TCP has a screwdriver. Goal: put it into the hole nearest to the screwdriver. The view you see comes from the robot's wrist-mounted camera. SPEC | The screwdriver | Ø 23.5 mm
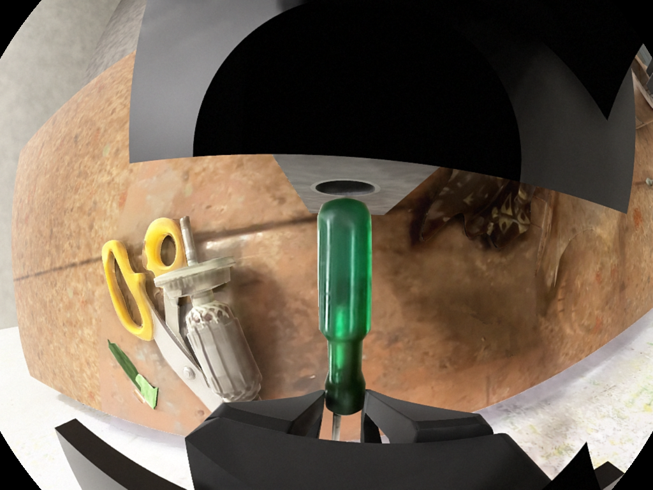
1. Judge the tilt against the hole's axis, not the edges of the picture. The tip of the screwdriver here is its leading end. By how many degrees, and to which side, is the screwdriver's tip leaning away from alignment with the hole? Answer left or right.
2 degrees, left
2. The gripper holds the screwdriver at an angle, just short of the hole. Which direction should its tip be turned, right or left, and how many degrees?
Right, 2 degrees
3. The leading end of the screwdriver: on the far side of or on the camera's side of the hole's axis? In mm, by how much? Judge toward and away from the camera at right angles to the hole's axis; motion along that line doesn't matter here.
2.7 mm to the far side
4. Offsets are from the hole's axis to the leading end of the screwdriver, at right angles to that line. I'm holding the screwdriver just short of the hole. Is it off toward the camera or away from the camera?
It's off away from the camera.
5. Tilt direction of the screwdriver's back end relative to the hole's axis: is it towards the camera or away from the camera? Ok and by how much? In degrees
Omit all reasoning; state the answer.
1° towards
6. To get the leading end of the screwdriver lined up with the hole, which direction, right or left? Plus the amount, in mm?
0.5 mm right
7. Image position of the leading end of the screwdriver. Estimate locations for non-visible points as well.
(344,199)
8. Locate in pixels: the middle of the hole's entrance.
(345,188)
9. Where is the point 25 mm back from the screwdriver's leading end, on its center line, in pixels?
(344,255)
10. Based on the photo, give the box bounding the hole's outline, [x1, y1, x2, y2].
[315, 180, 375, 195]
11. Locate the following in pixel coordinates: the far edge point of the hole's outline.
(345,195)
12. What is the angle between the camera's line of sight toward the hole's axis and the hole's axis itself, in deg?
76
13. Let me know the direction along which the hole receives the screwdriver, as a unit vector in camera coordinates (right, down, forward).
[0.03, -1.00, 0.03]
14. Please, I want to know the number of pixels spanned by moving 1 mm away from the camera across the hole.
0.6
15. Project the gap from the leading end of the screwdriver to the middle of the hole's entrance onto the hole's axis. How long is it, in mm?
4.0 mm
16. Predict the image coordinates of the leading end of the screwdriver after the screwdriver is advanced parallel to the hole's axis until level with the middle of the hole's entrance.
(344,190)
